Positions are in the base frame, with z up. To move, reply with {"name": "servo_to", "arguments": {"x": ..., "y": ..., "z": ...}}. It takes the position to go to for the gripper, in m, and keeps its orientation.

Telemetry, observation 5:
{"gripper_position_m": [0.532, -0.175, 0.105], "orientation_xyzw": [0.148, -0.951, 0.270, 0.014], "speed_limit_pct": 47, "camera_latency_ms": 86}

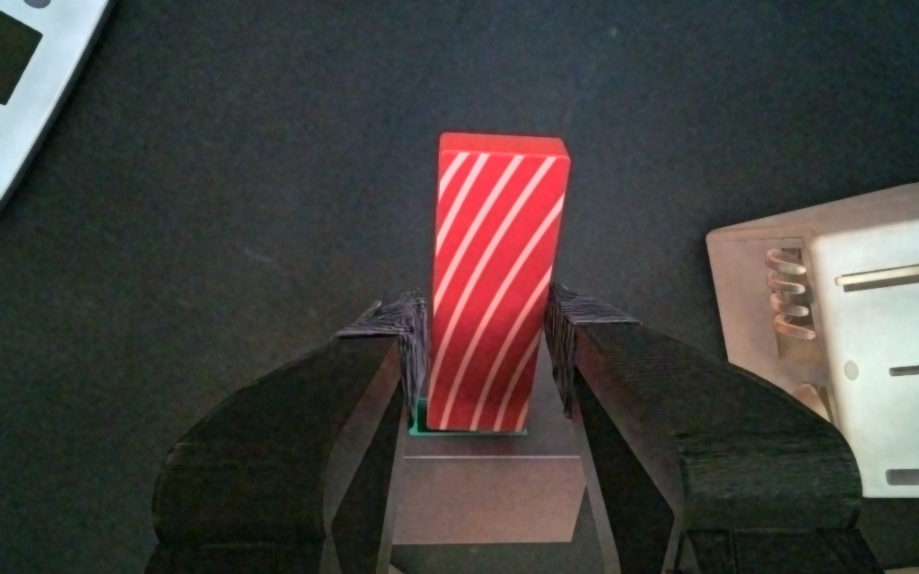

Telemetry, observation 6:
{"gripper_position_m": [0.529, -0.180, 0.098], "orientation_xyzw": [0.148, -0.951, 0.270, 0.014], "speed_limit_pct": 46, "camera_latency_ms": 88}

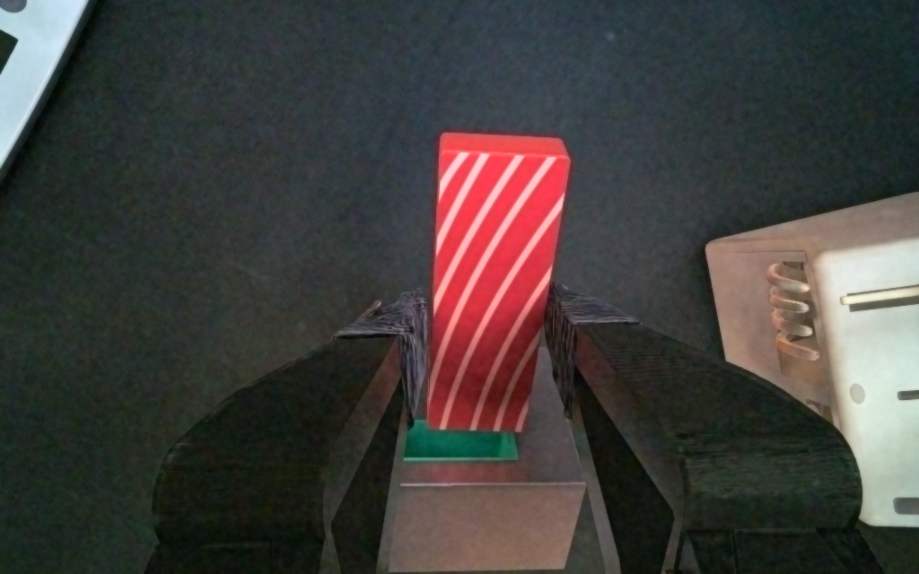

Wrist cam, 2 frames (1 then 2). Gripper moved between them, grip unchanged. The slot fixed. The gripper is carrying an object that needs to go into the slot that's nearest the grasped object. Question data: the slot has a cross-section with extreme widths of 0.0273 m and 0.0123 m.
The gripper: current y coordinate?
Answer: -0.180 m
